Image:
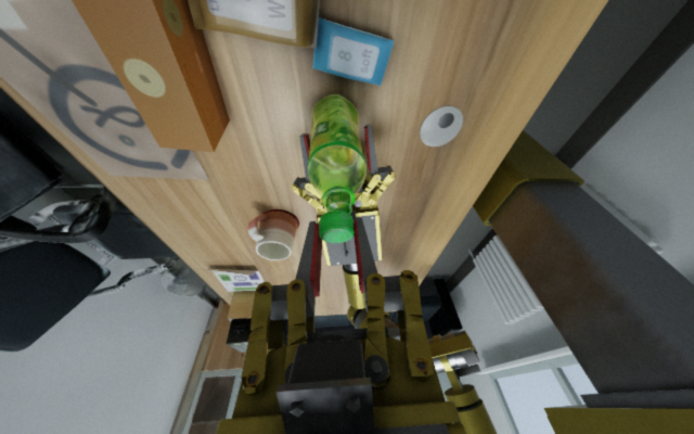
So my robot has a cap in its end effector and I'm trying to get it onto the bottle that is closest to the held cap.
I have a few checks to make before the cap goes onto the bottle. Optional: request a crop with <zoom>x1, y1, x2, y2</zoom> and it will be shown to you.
<zoom>270, 150, 380, 260</zoom>
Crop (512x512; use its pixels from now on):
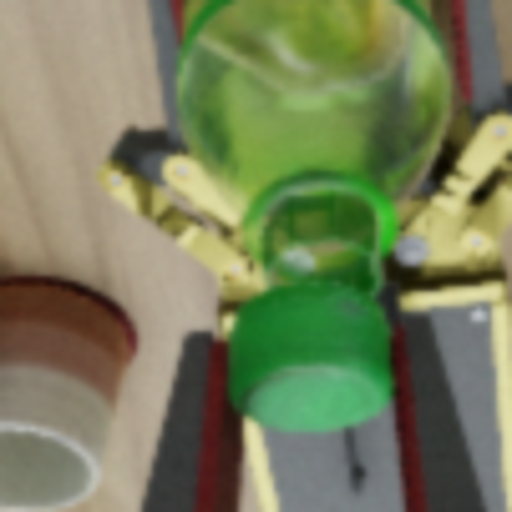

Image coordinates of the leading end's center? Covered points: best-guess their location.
(309, 321)

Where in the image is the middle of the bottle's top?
(323, 280)

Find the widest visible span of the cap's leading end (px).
151 px

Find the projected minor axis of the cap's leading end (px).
76 px

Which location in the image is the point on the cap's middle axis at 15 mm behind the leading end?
(312, 392)

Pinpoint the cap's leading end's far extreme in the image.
(311, 356)

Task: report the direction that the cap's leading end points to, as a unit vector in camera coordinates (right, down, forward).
[-0.06, -0.86, 0.51]

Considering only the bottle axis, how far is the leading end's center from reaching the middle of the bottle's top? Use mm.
13.4 mm

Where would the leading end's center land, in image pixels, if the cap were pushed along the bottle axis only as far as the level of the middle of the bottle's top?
(307, 269)

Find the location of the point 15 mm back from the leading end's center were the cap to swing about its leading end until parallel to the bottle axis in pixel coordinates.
(311, 384)

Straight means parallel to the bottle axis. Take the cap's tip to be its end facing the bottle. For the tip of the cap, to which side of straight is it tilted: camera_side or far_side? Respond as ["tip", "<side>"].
["tip", "camera_side"]

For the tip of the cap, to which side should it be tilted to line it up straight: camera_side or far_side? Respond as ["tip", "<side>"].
["tip", "far_side"]

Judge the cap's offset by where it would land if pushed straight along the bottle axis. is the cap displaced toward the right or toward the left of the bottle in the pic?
toward the left

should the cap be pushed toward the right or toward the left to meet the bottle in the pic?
toward the right

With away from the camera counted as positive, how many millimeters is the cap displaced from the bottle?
-3.2 mm

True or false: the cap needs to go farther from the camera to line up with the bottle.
True
